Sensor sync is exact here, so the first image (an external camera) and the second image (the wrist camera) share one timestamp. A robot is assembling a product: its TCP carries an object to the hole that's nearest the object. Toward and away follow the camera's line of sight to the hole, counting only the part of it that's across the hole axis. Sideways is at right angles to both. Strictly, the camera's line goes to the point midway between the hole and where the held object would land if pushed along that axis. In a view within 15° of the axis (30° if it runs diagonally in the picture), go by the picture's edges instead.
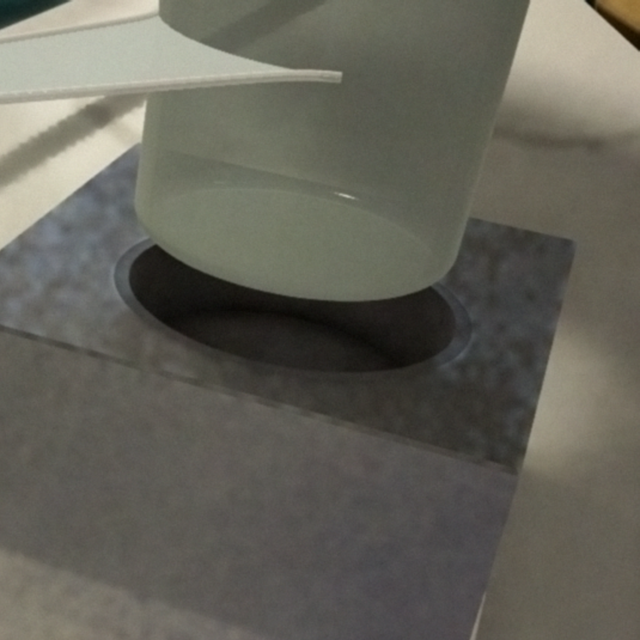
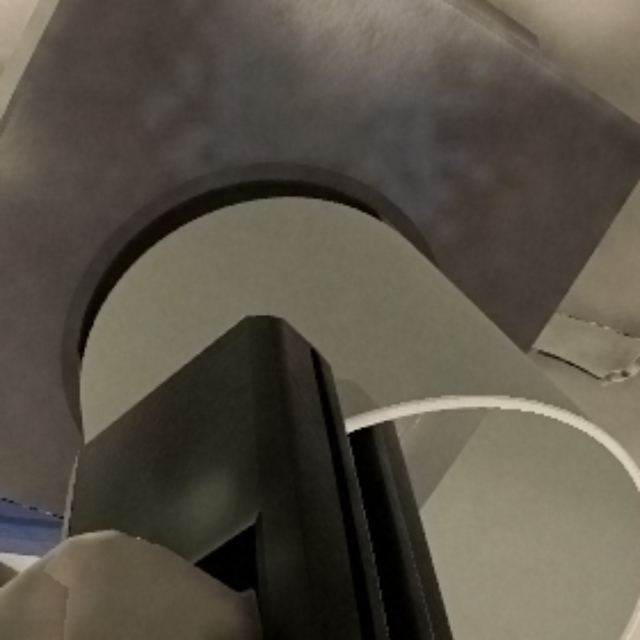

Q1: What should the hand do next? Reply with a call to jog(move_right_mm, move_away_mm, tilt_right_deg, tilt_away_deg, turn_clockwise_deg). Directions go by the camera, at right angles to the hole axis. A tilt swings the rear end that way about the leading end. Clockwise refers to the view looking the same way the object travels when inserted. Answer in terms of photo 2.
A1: jog(0.1, 2.2, -1, 0, 0)
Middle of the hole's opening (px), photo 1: (290, 294)
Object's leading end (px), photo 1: (290, 239)
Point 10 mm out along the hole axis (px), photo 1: (303, 229)
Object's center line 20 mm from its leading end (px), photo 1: (317, 102)
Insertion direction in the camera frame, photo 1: [-0.09, 0.87, 0.48]
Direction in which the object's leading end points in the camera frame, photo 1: [-0.10, 0.87, 0.47]
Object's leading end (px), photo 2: (268, 370)
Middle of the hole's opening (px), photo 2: (261, 354)
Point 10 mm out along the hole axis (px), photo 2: (280, 394)
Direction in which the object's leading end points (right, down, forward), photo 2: [-0.26, -0.46, 0.85]
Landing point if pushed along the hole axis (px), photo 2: (254, 341)
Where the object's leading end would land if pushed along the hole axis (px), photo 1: (280, 288)
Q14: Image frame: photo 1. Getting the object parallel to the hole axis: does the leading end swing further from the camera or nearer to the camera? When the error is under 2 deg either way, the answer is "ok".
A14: ok
